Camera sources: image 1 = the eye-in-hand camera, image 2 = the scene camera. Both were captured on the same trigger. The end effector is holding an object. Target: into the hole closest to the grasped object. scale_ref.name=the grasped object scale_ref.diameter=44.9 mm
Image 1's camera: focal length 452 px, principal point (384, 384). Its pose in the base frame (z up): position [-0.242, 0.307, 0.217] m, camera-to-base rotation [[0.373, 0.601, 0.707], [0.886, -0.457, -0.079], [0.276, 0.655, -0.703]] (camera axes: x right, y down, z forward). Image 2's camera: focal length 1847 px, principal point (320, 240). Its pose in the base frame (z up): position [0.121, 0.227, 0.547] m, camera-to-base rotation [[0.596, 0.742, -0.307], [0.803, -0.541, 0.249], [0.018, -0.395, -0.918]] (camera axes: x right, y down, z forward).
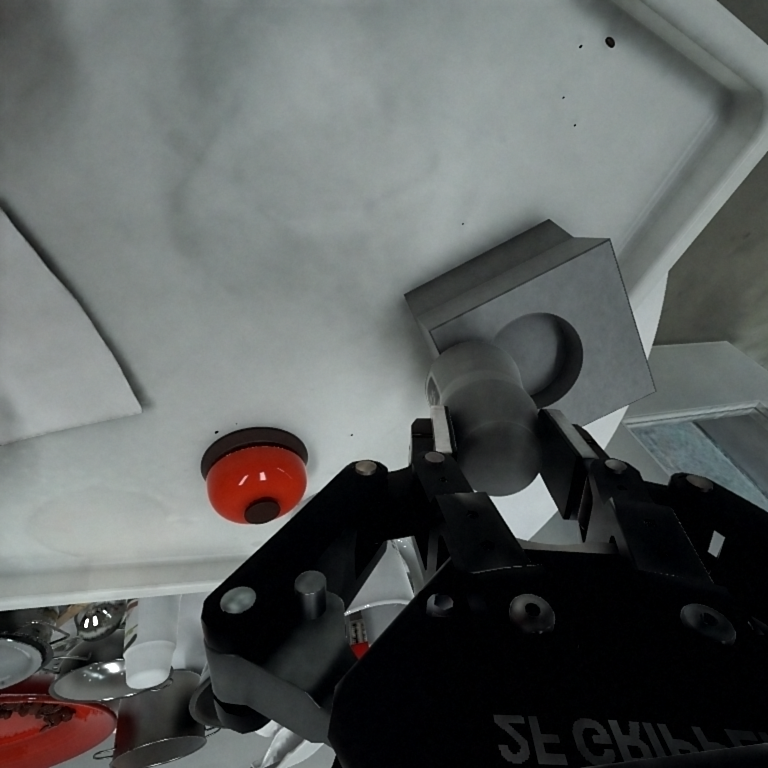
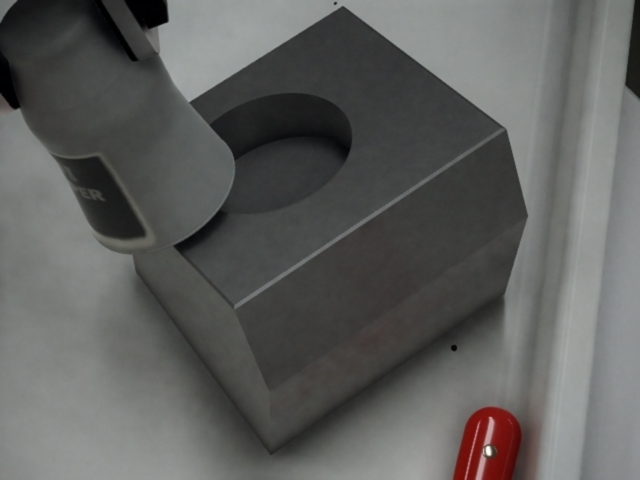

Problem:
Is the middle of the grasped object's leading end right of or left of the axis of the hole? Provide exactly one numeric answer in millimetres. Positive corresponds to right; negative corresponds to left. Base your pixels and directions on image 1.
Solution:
-30.7

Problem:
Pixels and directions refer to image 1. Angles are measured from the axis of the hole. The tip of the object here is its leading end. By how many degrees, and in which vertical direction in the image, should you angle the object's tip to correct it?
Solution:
2.1° down

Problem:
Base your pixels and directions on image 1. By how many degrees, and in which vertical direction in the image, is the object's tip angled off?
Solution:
2.1° up

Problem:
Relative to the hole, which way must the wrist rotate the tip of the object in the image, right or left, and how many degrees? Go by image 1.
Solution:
Left, 7.5 degrees

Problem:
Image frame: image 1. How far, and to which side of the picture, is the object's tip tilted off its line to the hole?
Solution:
7.5° to the right

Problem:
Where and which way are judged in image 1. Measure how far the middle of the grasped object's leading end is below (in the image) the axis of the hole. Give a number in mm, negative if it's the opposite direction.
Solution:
9.7

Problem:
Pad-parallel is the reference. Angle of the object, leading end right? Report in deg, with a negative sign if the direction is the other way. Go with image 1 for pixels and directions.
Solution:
0.1
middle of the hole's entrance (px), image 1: (533, 363)
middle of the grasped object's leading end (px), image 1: (472, 387)
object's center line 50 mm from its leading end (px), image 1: (490, 436)
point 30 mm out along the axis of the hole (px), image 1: (562, 382)
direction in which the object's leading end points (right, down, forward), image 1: [0.05, -0.35, 0.93]
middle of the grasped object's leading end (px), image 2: (161, 191)
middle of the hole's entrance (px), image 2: (268, 151)
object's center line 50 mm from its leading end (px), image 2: (78, 68)
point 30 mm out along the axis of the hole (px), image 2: (238, 72)
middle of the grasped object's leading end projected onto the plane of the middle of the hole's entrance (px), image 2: (166, 202)
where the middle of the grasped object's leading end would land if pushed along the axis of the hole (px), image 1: (470, 383)

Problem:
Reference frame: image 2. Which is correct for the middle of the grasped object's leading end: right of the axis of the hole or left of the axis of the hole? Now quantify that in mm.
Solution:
left, 31.9 mm

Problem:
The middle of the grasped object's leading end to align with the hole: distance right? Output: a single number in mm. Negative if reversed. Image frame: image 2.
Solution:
31.9
